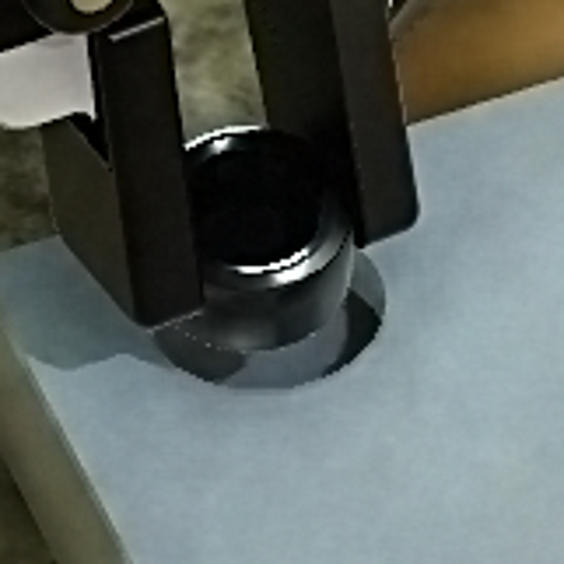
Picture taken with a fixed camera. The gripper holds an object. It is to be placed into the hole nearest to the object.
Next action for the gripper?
Tilt the object's upper end 4° left and 10° farther from the camera, pivoting on its leading end. Shift the object 1.4 mm right and 4.2 mm farther from the camera. Then slide it straight in.
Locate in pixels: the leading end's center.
[249, 272]
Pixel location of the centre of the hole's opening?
[265, 304]
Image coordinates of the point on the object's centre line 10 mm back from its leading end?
[252, 215]
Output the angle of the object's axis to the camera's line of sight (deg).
34
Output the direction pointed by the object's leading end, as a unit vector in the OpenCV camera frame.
[-0.09, 0.56, 0.82]
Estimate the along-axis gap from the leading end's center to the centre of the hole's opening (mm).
9.1
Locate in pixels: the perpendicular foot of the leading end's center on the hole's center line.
[261, 241]
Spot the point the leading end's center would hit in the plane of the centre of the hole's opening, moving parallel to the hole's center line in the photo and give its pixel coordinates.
[253, 335]
